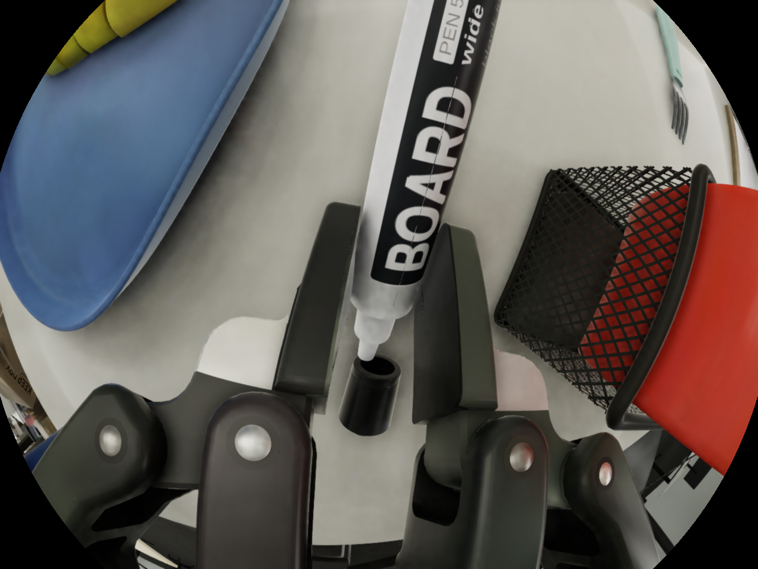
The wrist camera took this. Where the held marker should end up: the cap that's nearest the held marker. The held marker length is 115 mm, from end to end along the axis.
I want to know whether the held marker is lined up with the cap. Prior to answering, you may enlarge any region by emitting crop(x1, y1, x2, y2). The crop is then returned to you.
crop(300, 280, 450, 430)
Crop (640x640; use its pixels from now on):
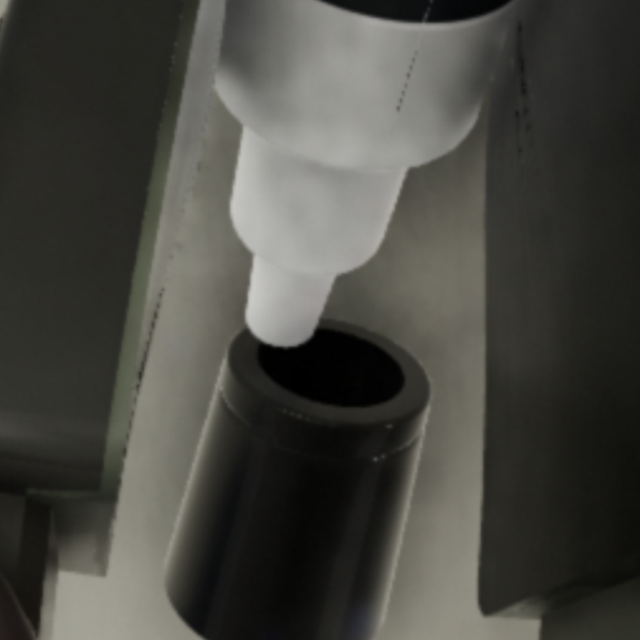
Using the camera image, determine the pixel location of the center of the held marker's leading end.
(278, 327)
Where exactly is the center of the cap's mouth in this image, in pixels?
(331, 365)
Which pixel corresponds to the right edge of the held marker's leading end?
(313, 335)
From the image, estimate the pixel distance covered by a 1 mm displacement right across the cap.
13.7
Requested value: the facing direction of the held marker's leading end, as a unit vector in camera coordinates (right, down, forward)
[-0.19, 0.79, 0.58]
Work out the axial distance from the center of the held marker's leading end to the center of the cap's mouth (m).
0.001
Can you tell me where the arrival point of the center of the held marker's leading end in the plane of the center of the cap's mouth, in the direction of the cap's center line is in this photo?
(275, 341)
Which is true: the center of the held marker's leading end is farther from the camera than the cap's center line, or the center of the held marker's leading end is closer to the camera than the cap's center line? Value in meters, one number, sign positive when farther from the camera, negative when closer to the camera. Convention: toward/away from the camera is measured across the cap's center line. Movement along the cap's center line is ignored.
0.002
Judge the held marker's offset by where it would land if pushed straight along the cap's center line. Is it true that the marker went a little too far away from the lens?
Yes
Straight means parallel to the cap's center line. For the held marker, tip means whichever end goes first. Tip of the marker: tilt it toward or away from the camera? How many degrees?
Toward, 22°
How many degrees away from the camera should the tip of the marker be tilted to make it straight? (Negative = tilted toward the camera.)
-22°
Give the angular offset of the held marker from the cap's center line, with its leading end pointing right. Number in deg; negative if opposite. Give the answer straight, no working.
-2
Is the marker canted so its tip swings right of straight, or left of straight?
Left
